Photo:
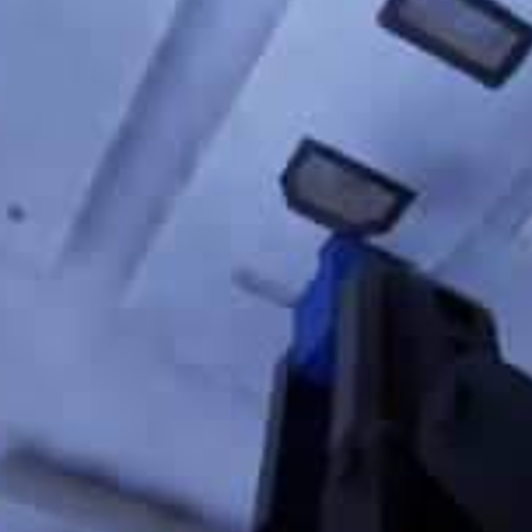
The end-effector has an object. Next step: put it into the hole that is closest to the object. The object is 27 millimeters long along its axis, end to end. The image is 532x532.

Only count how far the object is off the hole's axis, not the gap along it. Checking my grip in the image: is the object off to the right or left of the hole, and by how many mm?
Right, 4.5 mm
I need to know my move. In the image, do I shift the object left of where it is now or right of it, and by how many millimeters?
Left of it, 4.5 mm
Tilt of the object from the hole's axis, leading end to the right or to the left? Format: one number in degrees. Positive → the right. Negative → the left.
-3
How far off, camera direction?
3.2 mm too far from the camera.
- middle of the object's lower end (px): (365, 263)
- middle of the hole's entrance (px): (341, 194)
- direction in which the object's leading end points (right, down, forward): [0.02, -0.67, 0.75]
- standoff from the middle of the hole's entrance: 16.4 mm
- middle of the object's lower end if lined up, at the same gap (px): (339, 247)
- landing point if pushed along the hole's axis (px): (365, 209)
